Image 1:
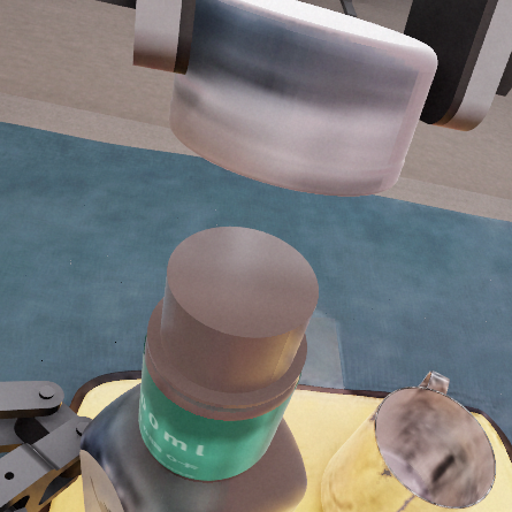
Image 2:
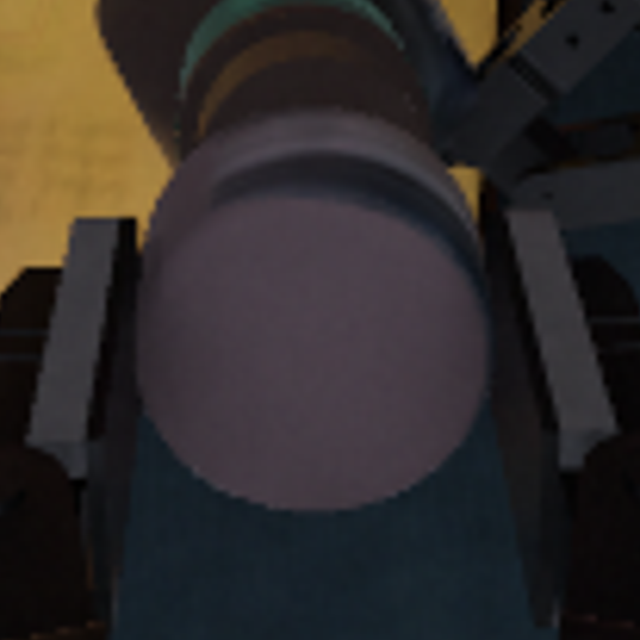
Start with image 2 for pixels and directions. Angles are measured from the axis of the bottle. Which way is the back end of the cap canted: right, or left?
It's canted left.

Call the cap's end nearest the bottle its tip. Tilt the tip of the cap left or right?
Left

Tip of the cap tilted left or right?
Right

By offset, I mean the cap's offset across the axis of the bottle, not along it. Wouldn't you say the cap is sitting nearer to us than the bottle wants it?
No

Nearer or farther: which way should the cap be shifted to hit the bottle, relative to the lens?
Nearer

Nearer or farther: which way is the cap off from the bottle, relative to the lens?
Farther

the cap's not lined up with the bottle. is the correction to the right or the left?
to the right

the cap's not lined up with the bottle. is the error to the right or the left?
to the left

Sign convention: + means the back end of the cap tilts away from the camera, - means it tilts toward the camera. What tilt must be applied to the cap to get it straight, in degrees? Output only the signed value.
-11

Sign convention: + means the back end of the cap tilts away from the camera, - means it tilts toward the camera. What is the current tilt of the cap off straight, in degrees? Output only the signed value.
+11
